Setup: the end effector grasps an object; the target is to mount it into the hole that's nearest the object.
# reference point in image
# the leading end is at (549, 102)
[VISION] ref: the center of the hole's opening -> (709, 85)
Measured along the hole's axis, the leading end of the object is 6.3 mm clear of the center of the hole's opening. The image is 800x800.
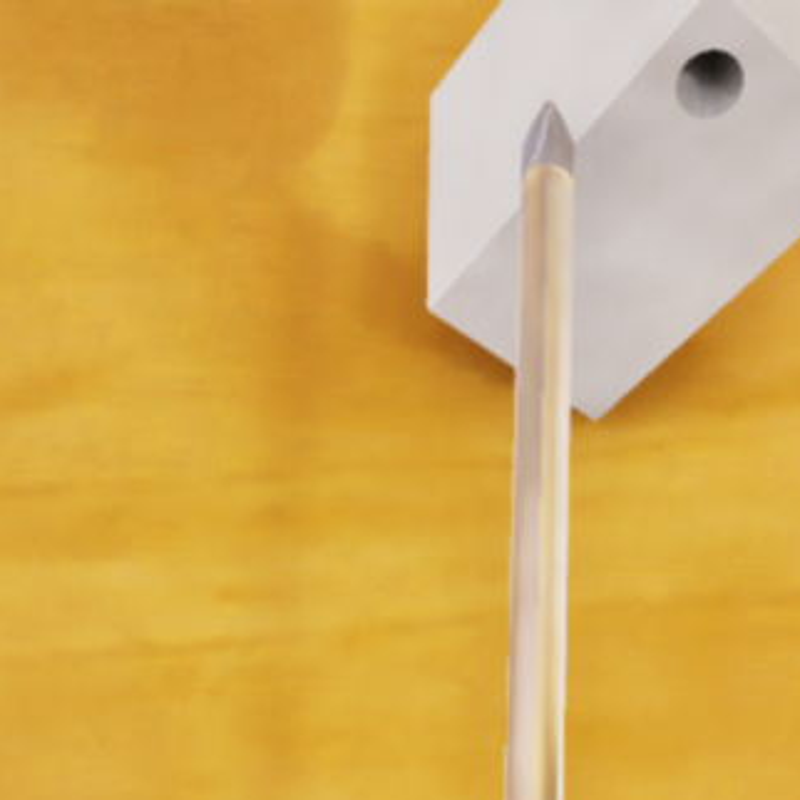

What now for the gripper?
Shift the object 15.4 mm to the right and 4.9 mm further from the camera. Then push it straight in.

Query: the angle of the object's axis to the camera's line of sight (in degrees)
39.5°

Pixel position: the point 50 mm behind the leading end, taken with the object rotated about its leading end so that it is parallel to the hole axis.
(551, 565)

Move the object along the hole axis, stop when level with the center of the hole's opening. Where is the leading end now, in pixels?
(549, 49)

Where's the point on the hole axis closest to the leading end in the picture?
(711, 137)
